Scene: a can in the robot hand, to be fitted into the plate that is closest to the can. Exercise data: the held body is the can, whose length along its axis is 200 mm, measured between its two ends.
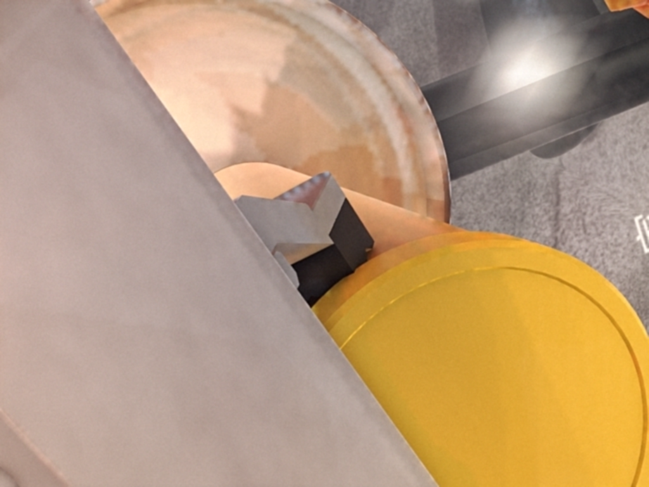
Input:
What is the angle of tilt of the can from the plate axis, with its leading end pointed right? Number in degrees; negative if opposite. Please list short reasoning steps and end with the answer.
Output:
Leading end at (254, 243)
50 mm back along its center line: (279, 267)
If it were straight, that would be at (279, 267)
The difference has a component of 0.6 px right
At about 2.77 px/mm, that's 0.6 / 2.77 = 0.2 mm
Its back end leans asin(0.2 / 50) = 0° that way
So: 0
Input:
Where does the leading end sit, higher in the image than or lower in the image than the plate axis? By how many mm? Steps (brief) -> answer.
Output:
Leading end at (254, 243), plate at (228, 220)
Gap along the axis ≈ 1.0 mm
Pushed straight in, it lands at (253, 242)
Its miss has a component of 22.8 px down in the image
Scale that way ≈ 2.37 px/mm
Offset = 22.8 / 2.37 = 9.6 mm
So: 9.6 mm lower
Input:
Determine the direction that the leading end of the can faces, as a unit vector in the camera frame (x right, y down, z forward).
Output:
[-0.27, -0.17, 0.95]
